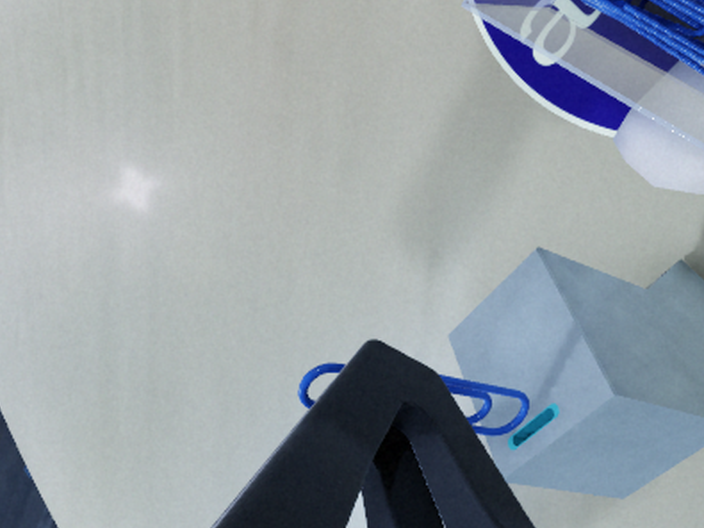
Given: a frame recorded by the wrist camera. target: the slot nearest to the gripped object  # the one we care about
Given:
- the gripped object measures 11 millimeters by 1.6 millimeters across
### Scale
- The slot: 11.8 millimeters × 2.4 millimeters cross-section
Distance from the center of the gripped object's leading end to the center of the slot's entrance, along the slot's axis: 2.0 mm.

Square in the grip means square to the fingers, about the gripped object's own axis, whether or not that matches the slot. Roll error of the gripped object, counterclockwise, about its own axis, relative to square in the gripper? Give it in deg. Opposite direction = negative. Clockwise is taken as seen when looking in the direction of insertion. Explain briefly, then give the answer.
Across its leading end, its midline runs from [514, 430] to [533, 401]
Square in the fingers, that would run from [512, 427] to [536, 405]
So it's rolled about 14° counterclockwise
Answer: +14
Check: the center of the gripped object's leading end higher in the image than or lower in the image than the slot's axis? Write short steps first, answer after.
Leading end at [524, 416], slot at [532, 427]
Gap along the axis ≈ 2.0 mm
Pushed straight in, it lands at [531, 418]
Its miss has a component of 8.8 px up in the image
Scale that way ≈ 5.2 px/mm
Offset = 8.8 / 5.2 = 1.7 mm
Answer: higher
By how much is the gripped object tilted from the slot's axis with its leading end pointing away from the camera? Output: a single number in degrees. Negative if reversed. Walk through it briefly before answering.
If it were straight, the gripped object would be seen about 43° from end-on
It's seen about 43° from end-on
Its back end leans 43 - 43 = 0°
Answer: 0
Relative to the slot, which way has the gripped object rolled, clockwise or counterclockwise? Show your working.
Across its leading end, its midline runs from [514, 430] to [533, 401]
Matched to the slot, that would run from [511, 426] to [536, 406]
So it's rolled about 17° counterclockwise
Answer: counterclockwise
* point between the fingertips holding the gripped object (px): [383, 378]
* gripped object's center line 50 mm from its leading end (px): [305, 379]
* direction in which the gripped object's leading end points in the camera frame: [0.82, 0.24, 0.52]
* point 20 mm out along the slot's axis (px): [456, 412]
